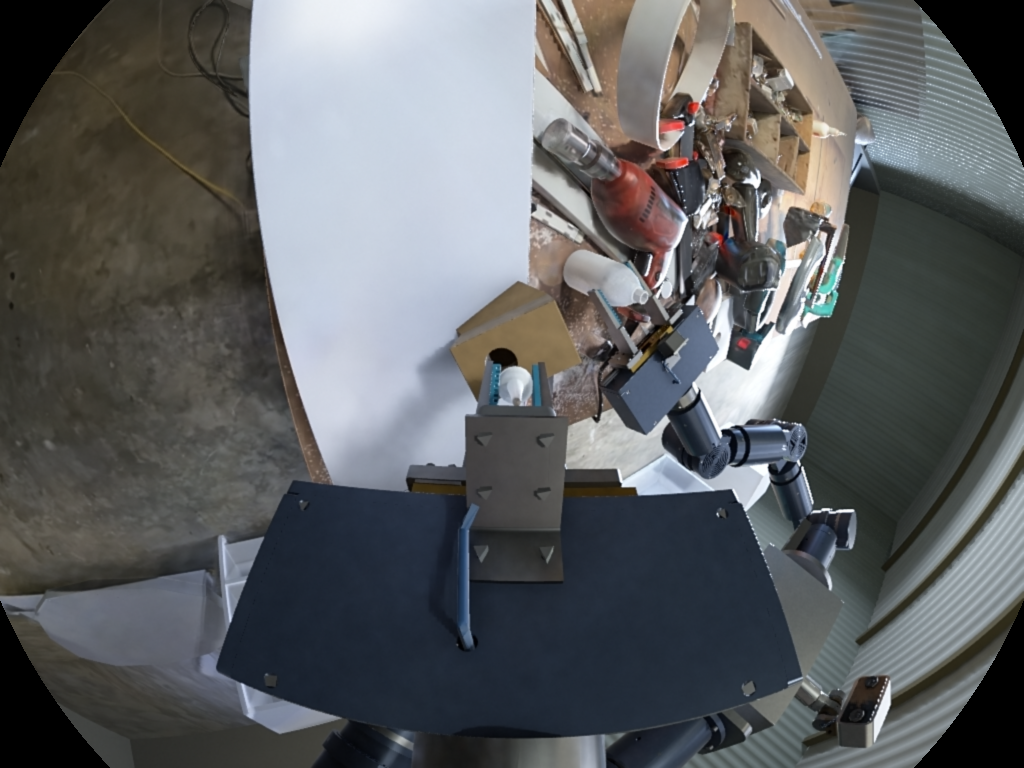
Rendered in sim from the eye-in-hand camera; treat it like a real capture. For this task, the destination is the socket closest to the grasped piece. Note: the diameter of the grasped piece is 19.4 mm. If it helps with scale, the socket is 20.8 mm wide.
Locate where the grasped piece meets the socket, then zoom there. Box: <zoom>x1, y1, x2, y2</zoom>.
<zoom>470, 310, 610, 450</zoom>
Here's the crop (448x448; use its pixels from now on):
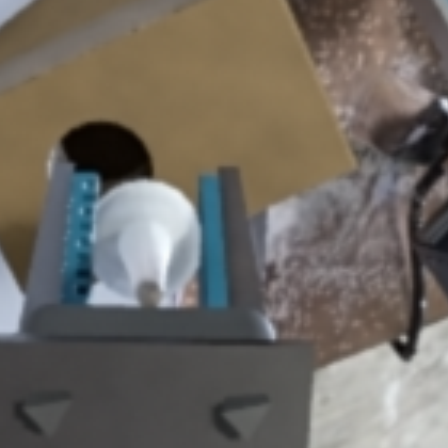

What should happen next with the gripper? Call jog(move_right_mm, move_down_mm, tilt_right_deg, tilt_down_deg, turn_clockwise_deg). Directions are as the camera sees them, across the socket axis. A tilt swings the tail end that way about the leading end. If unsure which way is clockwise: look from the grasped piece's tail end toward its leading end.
jog(-8.7, -3.1, -1, 12, 0)

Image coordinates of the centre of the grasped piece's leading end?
(143, 236)

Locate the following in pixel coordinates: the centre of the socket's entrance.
(100, 171)

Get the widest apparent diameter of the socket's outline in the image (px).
105 px

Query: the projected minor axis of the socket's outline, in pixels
101 px

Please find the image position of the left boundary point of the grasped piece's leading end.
(87, 236)

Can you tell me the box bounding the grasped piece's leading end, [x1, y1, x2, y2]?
[87, 180, 199, 291]

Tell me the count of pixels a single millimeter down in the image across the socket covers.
4.9

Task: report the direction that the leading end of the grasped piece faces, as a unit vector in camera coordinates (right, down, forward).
[0.00, -0.10, 1.00]

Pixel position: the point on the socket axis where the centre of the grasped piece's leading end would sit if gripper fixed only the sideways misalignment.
(93, 219)

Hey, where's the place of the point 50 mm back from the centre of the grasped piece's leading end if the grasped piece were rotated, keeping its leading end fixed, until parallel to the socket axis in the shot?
(141, 346)

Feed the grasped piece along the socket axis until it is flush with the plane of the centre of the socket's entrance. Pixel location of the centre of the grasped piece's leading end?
(144, 187)
